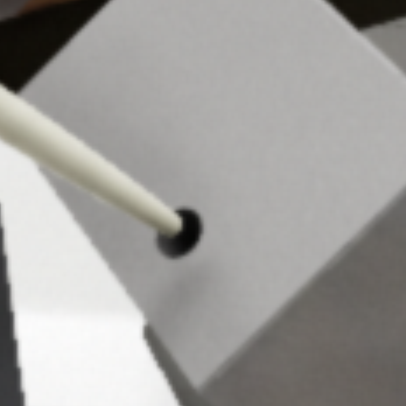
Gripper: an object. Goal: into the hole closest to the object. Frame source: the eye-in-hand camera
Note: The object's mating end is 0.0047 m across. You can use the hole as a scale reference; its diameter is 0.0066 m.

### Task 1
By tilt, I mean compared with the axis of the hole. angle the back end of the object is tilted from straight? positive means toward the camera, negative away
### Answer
+6°
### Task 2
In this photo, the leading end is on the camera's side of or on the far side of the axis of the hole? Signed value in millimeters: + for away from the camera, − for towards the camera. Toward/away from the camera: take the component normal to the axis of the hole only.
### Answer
-4
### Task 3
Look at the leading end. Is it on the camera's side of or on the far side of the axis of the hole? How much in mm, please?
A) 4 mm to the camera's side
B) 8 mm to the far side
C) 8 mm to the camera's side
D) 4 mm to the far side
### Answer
A
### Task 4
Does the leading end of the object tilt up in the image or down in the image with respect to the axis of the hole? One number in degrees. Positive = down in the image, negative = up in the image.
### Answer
-3
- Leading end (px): [173, 227]
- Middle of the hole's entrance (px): [178, 233]
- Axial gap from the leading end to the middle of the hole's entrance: 5 mm
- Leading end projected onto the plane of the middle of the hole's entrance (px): [199, 247]
